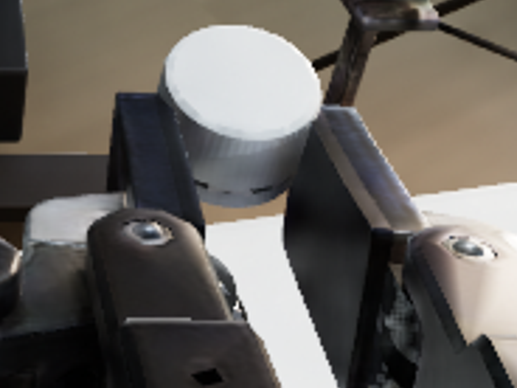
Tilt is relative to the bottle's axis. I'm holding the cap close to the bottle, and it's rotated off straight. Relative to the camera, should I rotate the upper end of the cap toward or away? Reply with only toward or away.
away

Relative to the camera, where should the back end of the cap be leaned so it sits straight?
Away from the camera

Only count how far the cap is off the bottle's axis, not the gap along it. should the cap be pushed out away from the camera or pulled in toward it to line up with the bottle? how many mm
pulled in toward the camera, 2 mm

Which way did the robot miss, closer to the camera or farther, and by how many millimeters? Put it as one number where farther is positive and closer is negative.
+2 mm
